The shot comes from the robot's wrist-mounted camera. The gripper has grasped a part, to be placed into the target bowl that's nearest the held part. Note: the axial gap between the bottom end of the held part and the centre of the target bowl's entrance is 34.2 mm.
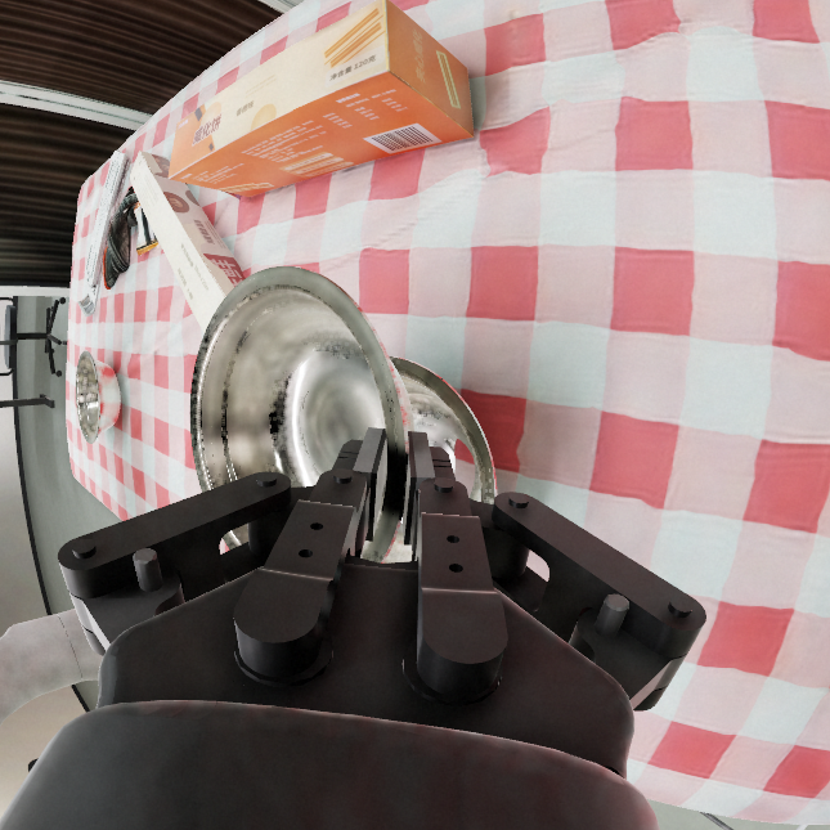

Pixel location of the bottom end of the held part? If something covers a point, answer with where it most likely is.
(345, 429)

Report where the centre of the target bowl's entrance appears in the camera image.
(381, 481)

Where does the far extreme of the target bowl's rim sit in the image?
(309, 495)

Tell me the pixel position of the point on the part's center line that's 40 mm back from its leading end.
(275, 439)

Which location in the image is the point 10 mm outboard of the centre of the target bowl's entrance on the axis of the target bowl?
(369, 485)

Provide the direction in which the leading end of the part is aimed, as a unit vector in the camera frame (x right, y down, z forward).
[0.63, -0.05, 0.78]

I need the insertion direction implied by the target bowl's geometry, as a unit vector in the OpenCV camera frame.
[0.61, -0.07, 0.79]

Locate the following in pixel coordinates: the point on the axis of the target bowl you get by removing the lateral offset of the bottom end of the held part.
(336, 496)

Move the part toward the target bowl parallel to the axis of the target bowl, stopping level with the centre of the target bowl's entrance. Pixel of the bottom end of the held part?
(391, 421)

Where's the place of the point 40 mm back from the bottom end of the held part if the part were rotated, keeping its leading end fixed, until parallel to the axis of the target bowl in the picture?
(276, 440)

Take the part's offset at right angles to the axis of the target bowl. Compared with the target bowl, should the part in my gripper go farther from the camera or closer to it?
It should go farther from the camera.

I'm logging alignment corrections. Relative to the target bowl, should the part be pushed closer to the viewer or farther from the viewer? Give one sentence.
It should be pushed farther from the viewer.

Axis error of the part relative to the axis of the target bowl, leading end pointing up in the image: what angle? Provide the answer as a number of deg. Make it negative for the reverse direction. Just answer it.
-1

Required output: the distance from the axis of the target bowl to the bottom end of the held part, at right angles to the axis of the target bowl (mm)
33.5 mm
